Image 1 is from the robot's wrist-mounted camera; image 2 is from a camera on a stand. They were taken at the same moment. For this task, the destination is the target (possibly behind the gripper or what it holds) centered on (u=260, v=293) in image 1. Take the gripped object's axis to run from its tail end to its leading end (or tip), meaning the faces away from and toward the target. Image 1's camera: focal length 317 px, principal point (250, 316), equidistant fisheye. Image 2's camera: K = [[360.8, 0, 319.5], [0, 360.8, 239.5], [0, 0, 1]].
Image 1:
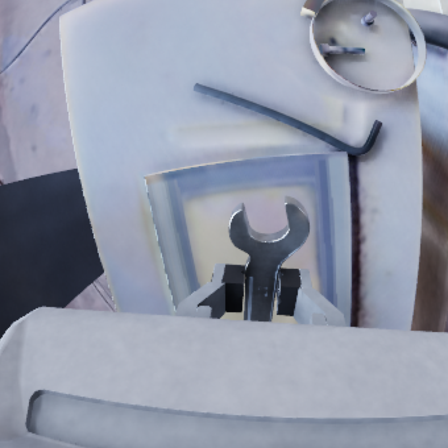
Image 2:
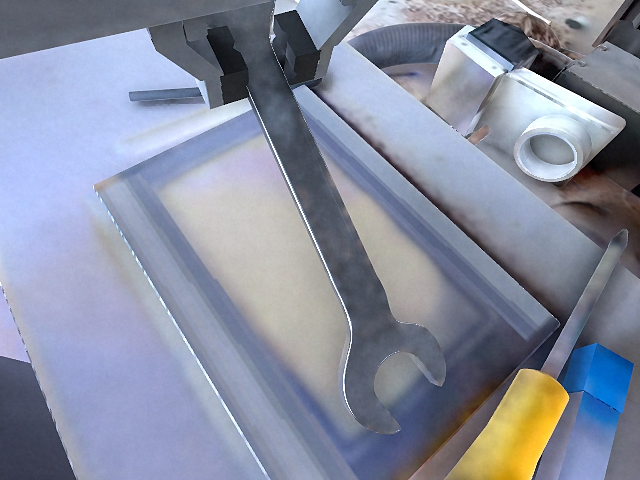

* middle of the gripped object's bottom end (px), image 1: (254, 327)
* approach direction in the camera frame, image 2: [-0.03, 0.47, 0.88]
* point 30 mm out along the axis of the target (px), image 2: (309, 216)
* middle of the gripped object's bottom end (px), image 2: (304, 185)
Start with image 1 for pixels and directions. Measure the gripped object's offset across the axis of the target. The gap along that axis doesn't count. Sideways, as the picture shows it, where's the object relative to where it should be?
Too far left
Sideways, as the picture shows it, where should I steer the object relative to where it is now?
Further right
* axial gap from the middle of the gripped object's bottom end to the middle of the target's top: 51.2 mm
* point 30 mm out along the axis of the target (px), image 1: (258, 312)
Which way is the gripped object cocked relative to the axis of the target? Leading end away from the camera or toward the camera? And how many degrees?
toward, 21°
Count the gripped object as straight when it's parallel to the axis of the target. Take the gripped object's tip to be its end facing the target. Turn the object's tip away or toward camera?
away
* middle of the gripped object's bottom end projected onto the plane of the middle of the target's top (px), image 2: (305, 247)
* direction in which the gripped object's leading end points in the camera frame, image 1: [0.05, -0.77, 0.64]
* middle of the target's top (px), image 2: (309, 248)
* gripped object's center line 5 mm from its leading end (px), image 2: (307, 180)
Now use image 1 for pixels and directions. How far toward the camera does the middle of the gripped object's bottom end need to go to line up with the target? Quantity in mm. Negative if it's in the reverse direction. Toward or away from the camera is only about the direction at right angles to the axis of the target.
-1.4
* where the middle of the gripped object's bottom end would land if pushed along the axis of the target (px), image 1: (258, 291)
